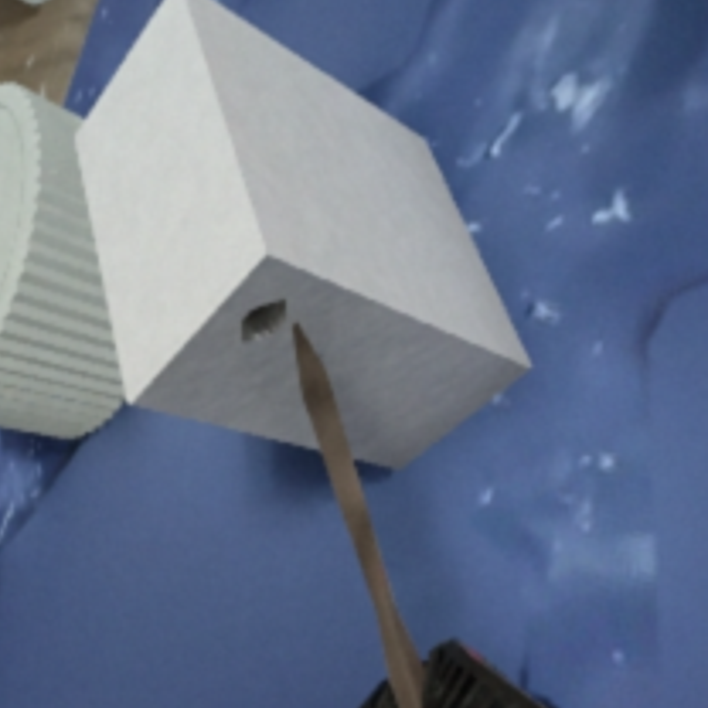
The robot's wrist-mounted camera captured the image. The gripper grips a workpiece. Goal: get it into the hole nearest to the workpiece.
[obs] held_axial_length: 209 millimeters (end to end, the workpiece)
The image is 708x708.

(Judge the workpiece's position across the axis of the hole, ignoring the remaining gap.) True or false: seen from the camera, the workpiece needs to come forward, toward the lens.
True

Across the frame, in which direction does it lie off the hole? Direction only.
right

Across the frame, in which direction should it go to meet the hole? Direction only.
left

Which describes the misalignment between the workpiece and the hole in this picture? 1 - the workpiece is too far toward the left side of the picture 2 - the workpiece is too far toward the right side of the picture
2
